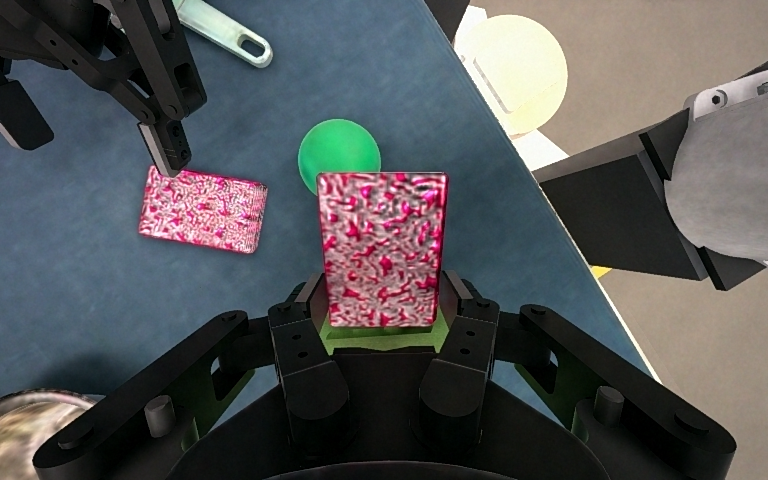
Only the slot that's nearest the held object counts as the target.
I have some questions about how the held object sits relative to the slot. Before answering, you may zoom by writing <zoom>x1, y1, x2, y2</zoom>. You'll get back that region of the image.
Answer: <zoom>230, 140, 500, 410</zoom>
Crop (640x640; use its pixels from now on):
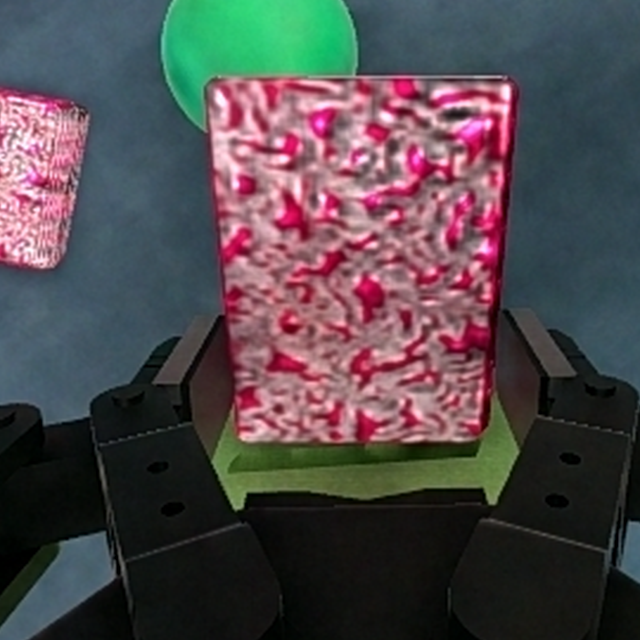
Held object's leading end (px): (365, 440)
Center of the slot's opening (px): (357, 454)
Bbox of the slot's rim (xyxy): [226, 436, 481, 473]
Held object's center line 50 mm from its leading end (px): (364, 257)
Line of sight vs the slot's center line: 43°
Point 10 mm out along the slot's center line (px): (356, 424)
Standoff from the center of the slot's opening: 2.5 mm

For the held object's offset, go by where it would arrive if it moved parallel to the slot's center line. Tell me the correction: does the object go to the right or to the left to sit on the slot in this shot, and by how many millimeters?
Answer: To the left, 1.9 millimeters

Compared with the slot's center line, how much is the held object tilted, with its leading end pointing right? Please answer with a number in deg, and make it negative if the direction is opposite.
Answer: -1

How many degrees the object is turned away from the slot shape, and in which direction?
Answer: 3° clockwise

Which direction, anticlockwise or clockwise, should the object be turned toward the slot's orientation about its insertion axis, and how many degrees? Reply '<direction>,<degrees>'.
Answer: anticlockwise,3

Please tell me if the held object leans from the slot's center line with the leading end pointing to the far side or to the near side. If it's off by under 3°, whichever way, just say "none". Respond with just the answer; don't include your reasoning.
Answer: Near side
